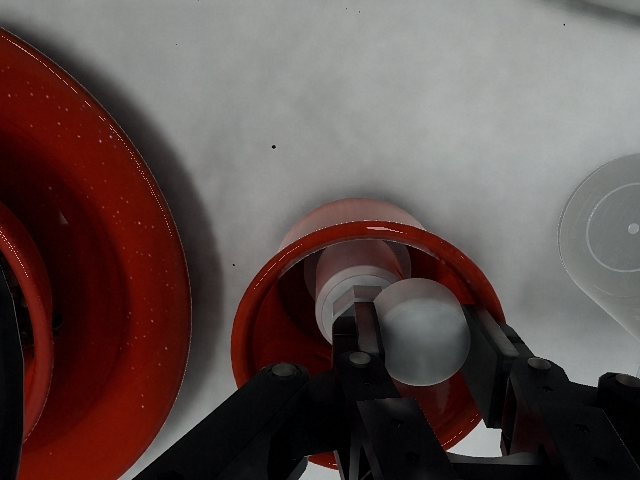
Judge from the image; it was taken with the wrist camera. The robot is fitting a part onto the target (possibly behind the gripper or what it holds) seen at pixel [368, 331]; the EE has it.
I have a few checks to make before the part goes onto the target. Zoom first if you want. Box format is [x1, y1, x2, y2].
[250, 150, 560, 460]
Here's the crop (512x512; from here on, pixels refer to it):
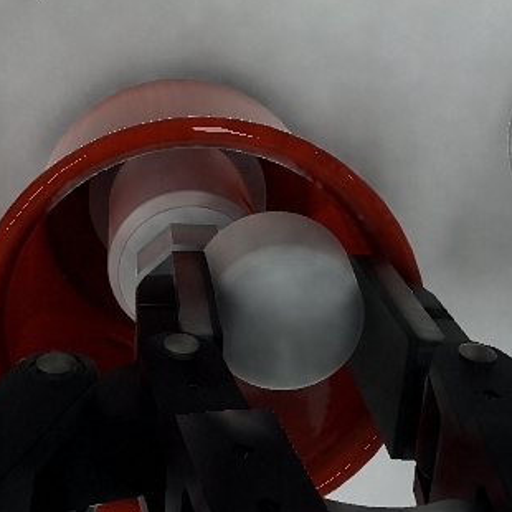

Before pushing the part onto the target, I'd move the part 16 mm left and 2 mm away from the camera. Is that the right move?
Yes. It's already straight, so go ahead.

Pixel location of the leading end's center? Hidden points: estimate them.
[272, 286]

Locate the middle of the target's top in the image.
[195, 299]

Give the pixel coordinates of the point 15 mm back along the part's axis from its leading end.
[285, 322]

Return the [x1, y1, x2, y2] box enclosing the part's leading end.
[192, 211, 352, 357]

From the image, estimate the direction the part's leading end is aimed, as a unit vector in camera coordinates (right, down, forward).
[0.02, -0.28, 0.96]

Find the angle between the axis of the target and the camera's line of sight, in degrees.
25.9°

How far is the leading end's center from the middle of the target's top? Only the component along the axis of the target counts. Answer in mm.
7 mm

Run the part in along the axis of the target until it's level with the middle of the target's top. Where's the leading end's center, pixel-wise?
[266, 272]

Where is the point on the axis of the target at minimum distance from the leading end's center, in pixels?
[197, 314]
